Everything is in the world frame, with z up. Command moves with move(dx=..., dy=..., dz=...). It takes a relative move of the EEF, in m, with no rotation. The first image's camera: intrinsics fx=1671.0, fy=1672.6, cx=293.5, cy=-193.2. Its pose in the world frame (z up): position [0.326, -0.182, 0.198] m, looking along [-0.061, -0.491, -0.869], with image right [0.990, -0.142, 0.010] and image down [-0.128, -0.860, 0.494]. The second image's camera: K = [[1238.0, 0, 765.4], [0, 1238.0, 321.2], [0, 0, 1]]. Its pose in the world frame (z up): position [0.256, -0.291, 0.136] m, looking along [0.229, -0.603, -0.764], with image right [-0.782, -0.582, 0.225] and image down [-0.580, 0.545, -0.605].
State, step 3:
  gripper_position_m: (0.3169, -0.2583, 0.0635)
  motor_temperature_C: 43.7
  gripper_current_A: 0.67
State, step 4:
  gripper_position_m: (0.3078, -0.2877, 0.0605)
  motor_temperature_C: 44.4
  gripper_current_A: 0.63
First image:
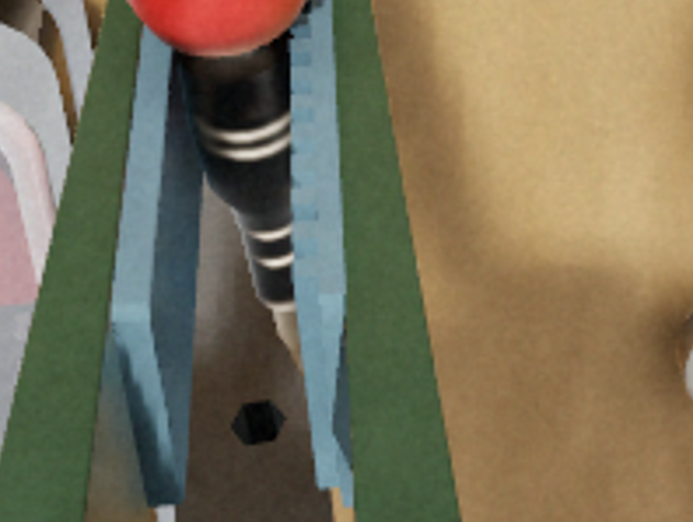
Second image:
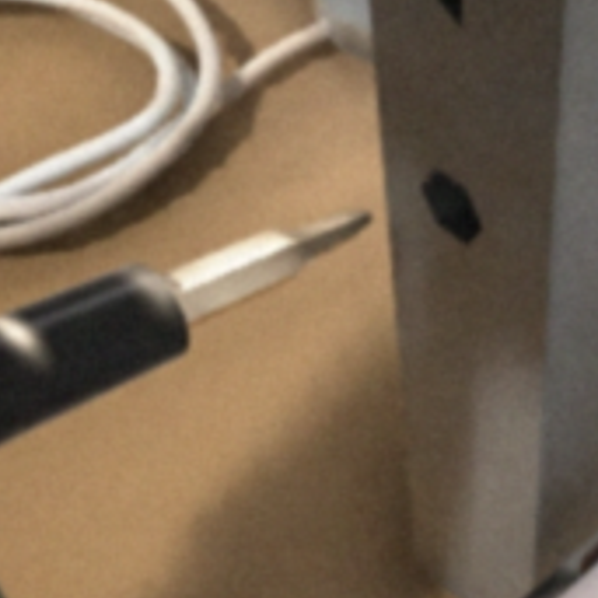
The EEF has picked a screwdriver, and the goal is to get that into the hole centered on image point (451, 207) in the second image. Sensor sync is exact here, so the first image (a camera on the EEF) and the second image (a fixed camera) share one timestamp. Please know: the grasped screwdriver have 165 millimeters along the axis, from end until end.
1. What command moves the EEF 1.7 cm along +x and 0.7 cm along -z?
move(dx=0.0170, dy=0.0000, dz=-0.0070)
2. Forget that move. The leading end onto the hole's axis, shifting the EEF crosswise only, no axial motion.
move(dx=-0.0060, dy=0.0000, dz=0.0042)
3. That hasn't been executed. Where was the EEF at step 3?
(0.3169, -0.2583, 0.0635)
